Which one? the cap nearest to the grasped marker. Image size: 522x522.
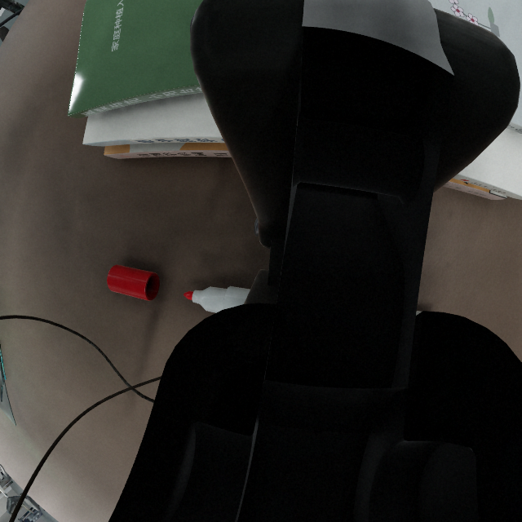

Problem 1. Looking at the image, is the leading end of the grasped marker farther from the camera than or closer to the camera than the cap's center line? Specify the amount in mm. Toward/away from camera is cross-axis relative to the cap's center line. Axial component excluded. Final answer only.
Closer, 4 mm
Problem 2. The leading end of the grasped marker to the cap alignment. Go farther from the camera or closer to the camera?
Farther
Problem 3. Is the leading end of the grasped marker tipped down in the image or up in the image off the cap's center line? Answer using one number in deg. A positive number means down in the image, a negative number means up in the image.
1.1
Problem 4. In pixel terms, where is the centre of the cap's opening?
(152,286)
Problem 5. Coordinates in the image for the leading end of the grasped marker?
(184,294)
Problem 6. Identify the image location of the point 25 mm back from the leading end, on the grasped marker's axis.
(228,302)
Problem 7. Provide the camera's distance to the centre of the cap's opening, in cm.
15.9 cm
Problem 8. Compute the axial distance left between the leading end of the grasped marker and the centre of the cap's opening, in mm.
22 mm
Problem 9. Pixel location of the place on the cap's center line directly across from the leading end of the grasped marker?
(186,294)
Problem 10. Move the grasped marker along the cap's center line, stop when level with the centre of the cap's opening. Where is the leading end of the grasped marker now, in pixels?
(149,286)
